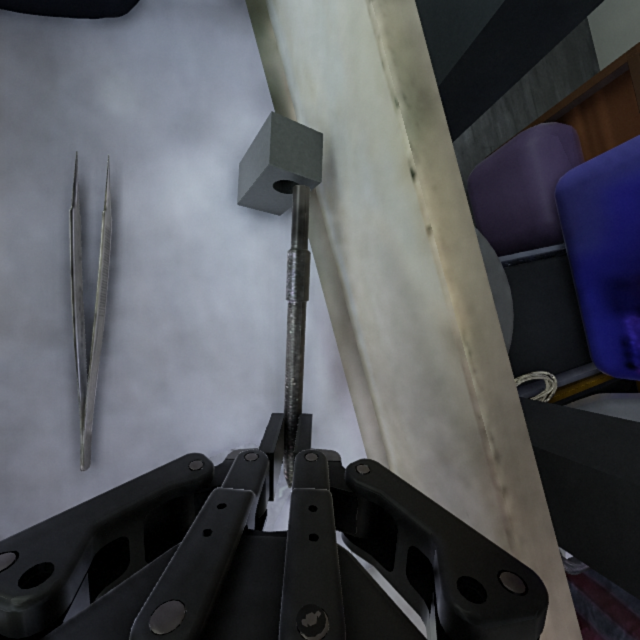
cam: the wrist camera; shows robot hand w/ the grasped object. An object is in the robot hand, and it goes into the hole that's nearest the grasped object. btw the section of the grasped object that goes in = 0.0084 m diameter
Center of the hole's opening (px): (286, 187)
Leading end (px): (301, 187)
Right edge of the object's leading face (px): (310, 188)
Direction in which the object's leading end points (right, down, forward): [0.05, -1.00, -0.08]
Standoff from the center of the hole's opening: 0.0029 m
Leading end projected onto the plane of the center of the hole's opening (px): (301, 182)
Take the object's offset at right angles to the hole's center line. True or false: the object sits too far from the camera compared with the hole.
False
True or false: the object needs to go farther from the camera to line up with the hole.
True
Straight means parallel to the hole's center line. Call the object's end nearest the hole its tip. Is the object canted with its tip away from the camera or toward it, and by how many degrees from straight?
Tip toward the camera, 8°
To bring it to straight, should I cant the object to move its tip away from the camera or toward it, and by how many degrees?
Tip away from the camera, 8°
